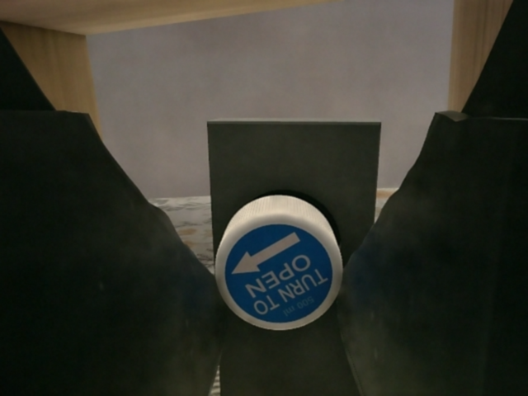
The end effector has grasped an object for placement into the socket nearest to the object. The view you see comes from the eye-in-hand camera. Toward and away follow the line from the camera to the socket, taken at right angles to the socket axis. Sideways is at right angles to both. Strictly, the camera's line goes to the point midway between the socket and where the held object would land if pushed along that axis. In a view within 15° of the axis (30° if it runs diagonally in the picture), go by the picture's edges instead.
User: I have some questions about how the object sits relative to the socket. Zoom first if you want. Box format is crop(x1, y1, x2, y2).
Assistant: crop(220, 130, 410, 320)
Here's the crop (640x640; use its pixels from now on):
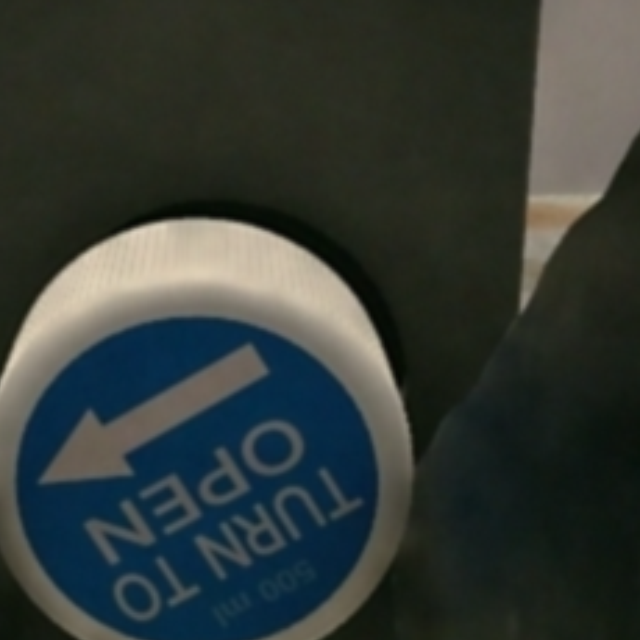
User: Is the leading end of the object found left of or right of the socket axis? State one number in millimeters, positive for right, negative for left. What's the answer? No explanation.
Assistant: -0.9
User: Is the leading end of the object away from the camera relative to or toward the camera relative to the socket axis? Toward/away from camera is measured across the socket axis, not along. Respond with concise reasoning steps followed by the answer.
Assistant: Leading end at (197, 401), socket at (221, 375)
Gap along the axis ≈ 10.1 mm
Pushed straight in, it lands at (217, 356)
Its miss has a component of 16.1 px toward the camera
Scale that way ≈ 10.64 px/mm
Offset = 16.1 / 10.64 = 1.5 mm
=> toward
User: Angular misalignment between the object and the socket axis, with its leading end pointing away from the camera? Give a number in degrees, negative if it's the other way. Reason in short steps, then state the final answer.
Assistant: Leading end at (197, 401)
10 mm back along its center line: (196, 454)
If it were straight, that would be at (172, 455)
The difference has a component of 9.8 px toward the camera
At about 12.51 px/mm, that's 9.8 / 12.51 = 0.8 mm
Its back end leans asin(0.8 / 10) = 5° that way, so its leading end points away from the camera
=> +5
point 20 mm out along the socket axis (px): (177, 477)
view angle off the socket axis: 24°
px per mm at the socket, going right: 11.6
